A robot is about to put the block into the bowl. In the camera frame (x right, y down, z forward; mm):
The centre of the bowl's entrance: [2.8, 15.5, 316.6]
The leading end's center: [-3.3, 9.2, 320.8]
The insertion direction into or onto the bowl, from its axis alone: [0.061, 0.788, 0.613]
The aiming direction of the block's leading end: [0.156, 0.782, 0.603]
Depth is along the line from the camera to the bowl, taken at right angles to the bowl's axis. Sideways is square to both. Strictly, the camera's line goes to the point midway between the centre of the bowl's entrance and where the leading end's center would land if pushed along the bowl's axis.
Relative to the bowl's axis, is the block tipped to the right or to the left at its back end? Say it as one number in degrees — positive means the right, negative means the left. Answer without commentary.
-5
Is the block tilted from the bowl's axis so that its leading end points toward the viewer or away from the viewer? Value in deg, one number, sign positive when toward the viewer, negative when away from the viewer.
1
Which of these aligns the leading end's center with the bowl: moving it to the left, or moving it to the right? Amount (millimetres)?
right, 5.5 mm
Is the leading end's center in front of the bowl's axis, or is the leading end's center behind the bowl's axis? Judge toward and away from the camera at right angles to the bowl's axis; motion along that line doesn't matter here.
behind
